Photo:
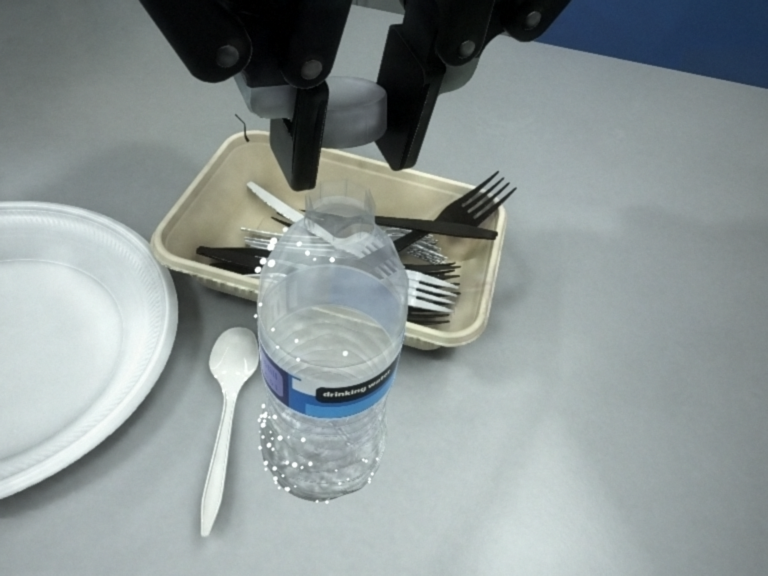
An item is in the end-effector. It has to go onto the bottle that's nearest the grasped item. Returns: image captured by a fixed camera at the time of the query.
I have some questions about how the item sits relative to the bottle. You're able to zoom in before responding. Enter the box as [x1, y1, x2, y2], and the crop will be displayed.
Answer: [220, 0, 450, 230]
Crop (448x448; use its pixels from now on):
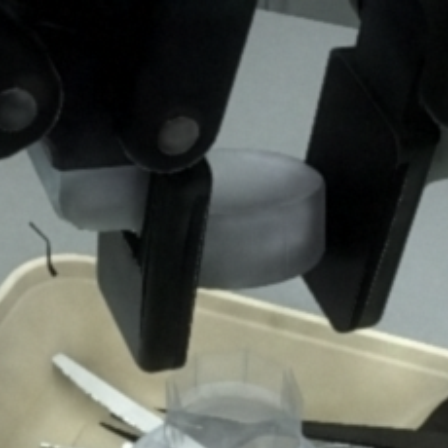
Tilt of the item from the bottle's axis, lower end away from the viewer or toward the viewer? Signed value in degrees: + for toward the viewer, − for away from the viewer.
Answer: 12
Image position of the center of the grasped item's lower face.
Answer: (229, 253)
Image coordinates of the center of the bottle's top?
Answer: (236, 390)
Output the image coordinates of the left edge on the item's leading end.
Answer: (134, 255)
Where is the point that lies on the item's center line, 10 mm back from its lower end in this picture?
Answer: (226, 190)
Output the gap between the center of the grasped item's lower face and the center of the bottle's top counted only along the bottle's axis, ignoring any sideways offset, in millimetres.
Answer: 27.9
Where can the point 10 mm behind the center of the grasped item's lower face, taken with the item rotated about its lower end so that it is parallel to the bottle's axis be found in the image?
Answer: (233, 196)
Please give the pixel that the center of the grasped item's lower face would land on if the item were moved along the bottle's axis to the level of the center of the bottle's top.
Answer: (221, 390)
